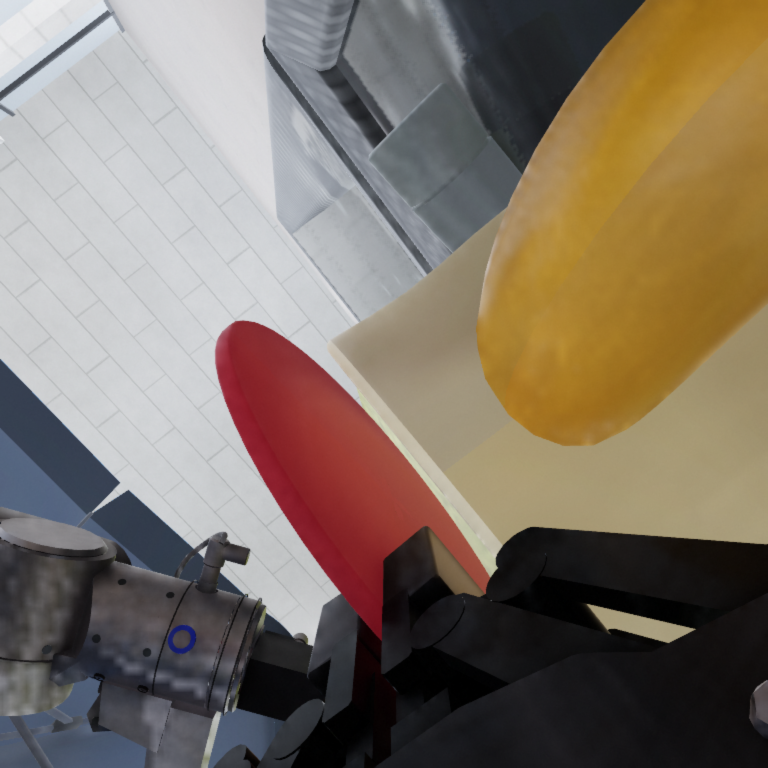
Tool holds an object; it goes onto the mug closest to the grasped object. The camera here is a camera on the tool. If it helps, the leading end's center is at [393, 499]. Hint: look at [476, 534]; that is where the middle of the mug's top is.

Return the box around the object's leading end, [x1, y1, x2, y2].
[229, 318, 543, 725]
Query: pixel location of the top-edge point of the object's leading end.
[261, 322]
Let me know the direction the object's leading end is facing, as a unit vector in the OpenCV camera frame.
[0.77, -0.63, -0.11]
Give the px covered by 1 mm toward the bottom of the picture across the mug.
5.4
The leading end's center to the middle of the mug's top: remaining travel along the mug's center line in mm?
8 mm
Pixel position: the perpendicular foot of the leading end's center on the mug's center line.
[443, 561]
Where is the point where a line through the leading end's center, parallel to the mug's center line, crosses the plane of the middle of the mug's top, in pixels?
[425, 472]
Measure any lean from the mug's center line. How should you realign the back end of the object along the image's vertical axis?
Tilt it down
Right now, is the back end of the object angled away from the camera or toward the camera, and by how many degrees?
Away from the camera, 8 degrees
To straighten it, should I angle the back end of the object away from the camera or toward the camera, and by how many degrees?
Toward the camera, 8 degrees
